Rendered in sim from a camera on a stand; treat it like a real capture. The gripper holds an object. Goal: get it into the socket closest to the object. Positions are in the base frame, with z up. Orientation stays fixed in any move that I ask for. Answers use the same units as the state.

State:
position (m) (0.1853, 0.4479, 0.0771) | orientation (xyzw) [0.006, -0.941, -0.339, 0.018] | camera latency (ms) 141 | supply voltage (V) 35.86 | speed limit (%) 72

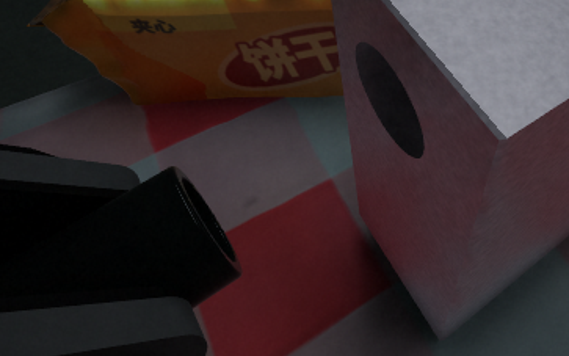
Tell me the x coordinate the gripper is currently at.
0.1853

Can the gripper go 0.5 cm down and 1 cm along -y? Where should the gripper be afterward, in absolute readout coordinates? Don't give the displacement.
(0.1853, 0.4379, 0.0721)

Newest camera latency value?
141 ms
